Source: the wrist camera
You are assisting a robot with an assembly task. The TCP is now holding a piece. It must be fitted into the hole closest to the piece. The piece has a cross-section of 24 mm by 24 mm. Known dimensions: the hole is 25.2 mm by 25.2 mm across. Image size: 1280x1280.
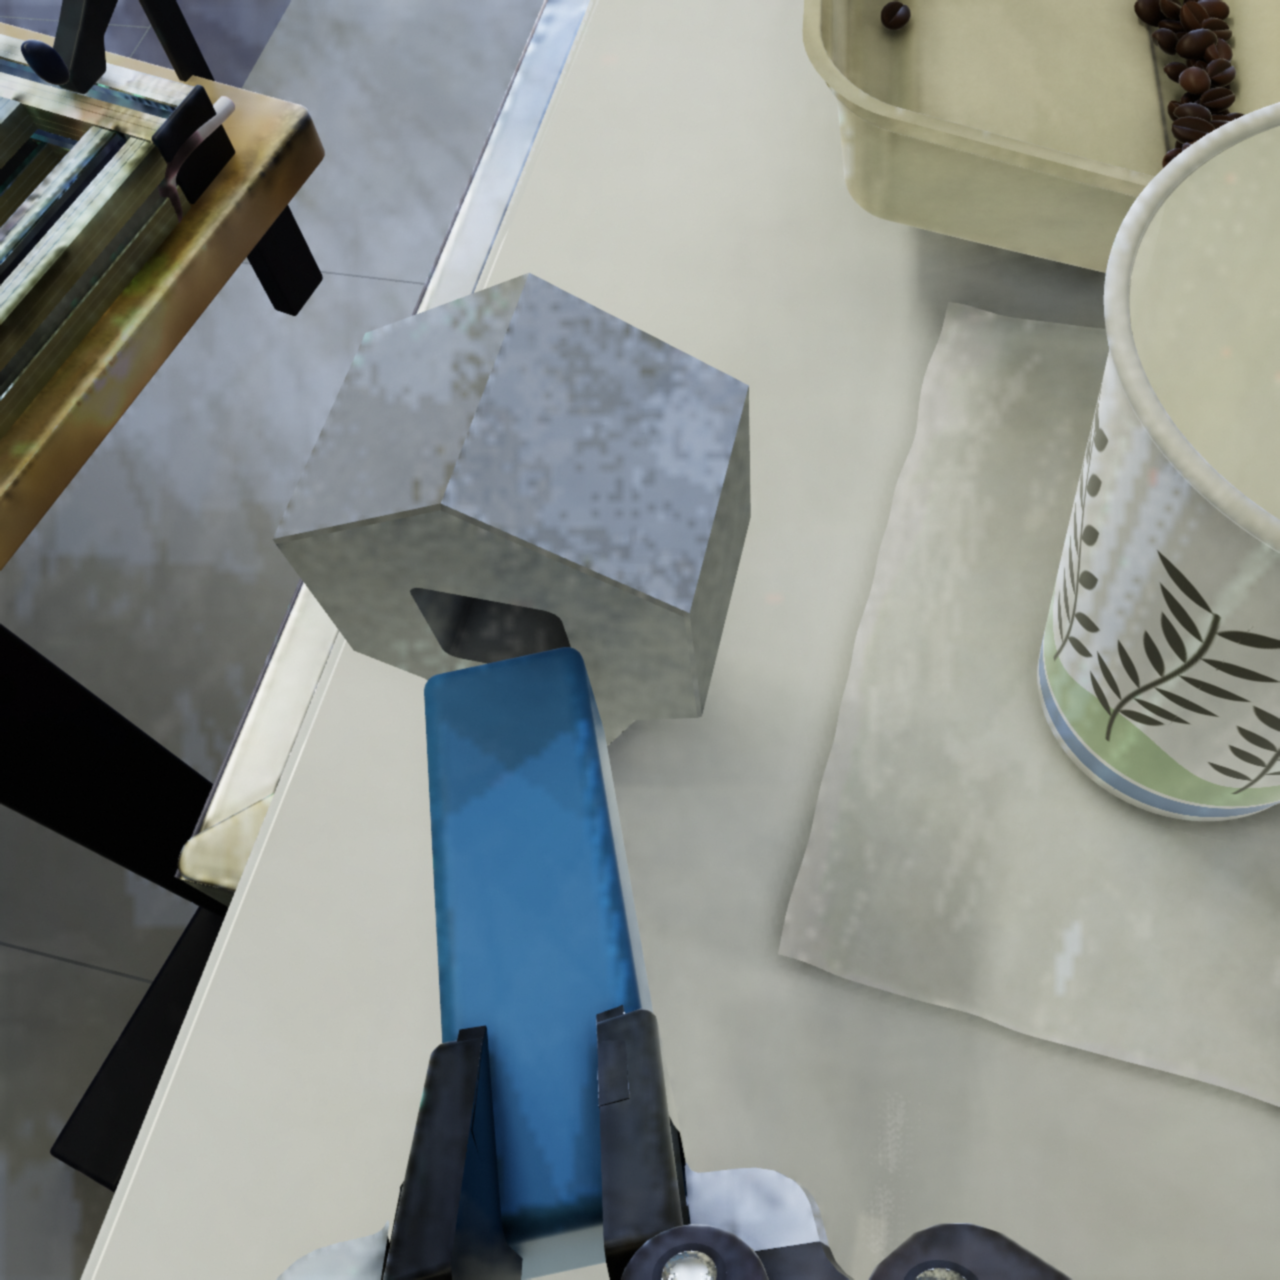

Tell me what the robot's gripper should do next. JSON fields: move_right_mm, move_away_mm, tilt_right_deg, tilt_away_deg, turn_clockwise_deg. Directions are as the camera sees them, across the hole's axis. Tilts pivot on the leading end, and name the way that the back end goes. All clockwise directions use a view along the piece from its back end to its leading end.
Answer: {"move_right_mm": -6.0, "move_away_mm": 6.3, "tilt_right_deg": -19, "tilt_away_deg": 20, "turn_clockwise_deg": 3}

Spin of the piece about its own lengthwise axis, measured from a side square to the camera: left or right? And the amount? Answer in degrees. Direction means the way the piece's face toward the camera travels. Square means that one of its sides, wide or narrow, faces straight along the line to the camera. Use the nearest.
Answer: 9° left

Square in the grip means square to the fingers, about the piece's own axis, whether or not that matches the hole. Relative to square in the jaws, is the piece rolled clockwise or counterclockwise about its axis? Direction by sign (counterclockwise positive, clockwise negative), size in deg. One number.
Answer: 2
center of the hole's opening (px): (498, 635)
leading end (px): (516, 700)
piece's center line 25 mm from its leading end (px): (533, 841)
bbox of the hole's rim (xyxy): [405, 585, 582, 681]
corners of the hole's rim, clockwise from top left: (405, 585), (559, 613), (582, 681), (445, 655)
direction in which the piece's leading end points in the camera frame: [-0.16, -0.76, 0.63]
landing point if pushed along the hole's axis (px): (538, 633)
